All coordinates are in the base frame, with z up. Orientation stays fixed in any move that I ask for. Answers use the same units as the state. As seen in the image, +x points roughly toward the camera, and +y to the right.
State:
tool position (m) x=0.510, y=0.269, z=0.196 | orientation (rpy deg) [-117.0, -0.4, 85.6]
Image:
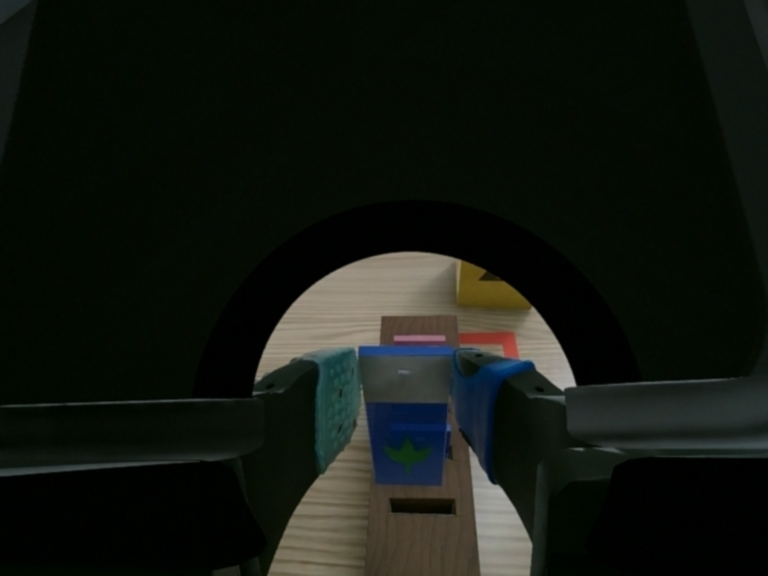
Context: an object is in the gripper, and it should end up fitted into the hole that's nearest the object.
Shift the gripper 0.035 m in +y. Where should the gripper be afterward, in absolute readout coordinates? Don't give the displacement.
x=0.510, y=0.304, z=0.196
